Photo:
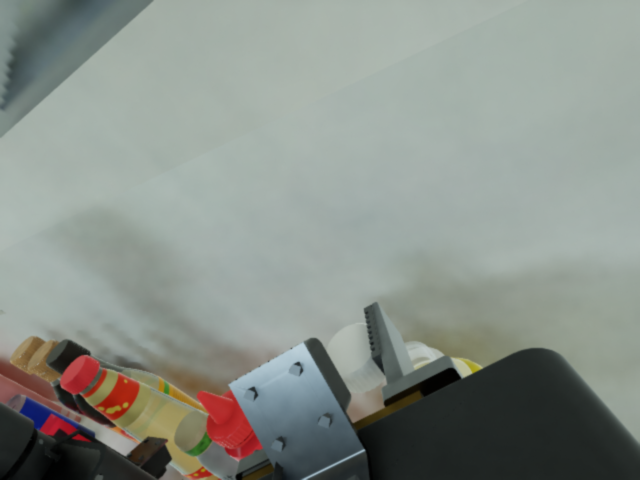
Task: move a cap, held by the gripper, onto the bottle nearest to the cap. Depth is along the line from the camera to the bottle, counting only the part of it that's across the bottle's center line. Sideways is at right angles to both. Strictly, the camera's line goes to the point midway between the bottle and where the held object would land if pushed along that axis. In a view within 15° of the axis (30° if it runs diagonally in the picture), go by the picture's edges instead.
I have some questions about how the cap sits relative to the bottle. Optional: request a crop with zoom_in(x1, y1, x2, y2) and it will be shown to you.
zoom_in(300, 280, 470, 450)
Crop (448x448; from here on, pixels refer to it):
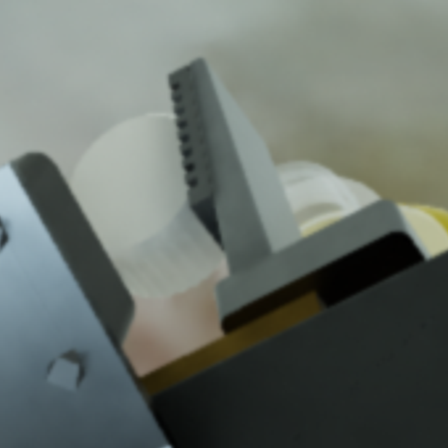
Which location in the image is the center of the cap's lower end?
(171, 223)
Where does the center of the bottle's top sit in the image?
(287, 217)
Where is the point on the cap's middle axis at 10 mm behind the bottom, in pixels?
(145, 194)
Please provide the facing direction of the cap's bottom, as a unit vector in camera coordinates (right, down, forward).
[0.54, 0.66, 0.52]
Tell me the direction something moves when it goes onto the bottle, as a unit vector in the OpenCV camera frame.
[0.53, 0.66, 0.53]
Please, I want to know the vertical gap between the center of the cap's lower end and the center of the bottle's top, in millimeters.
20 mm
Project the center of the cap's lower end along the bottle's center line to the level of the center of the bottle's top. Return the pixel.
(221, 275)
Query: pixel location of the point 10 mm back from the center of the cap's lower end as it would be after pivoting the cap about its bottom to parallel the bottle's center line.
(145, 195)
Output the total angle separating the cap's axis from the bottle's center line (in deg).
1 degree
